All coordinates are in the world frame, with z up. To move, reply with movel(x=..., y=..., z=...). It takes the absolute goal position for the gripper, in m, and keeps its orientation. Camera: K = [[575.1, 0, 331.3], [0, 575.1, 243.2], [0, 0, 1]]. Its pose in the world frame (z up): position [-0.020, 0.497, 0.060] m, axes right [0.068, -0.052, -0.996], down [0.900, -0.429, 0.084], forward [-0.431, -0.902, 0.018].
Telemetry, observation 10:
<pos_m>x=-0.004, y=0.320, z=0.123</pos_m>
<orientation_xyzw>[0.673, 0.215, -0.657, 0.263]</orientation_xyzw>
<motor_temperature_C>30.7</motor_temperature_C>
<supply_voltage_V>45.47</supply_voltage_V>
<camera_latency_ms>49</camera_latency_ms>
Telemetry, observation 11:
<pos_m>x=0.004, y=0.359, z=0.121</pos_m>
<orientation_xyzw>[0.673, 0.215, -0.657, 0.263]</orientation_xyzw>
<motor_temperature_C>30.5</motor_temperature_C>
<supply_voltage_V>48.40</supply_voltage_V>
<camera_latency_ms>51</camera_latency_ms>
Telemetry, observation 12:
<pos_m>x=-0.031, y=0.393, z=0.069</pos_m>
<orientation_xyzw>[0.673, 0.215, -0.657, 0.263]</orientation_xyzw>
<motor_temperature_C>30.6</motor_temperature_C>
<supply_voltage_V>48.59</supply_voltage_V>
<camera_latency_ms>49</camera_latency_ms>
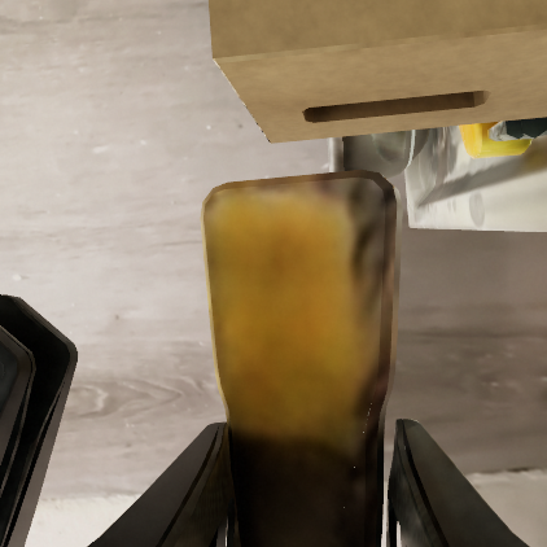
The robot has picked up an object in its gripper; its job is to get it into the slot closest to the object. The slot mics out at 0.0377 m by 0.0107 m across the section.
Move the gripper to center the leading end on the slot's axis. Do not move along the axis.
movel(x=-0.038, y=0.376, z=0.049)
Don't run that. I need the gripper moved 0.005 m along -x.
movel(x=-0.036, y=0.393, z=0.069)
